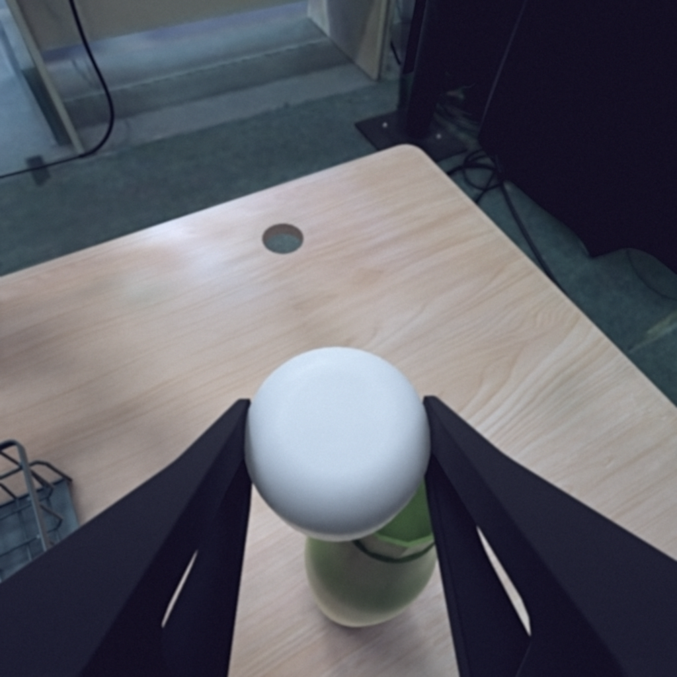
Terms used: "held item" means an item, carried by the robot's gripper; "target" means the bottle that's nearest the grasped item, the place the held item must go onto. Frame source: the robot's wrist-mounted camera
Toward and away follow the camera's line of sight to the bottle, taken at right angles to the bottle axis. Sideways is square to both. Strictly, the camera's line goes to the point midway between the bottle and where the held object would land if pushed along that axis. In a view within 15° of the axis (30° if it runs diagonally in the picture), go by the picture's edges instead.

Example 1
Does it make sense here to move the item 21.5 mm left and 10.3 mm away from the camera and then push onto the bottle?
No. That move goes the wrong way. Tilt the item's top 6° away from the camera, pivoting on its leading end. Move the item 21.5 mm right and 10.3 mm away from the camera. Then guide it straight on.

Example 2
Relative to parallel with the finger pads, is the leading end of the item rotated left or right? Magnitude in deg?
1° left
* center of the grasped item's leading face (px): [336, 454]
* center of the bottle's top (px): [402, 486]
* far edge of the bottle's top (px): [420, 436]
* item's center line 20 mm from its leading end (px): [338, 434]
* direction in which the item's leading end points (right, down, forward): [-0.02, 0.44, 0.90]
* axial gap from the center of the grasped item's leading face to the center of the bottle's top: 34.8 mm
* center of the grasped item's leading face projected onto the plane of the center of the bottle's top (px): [331, 488]
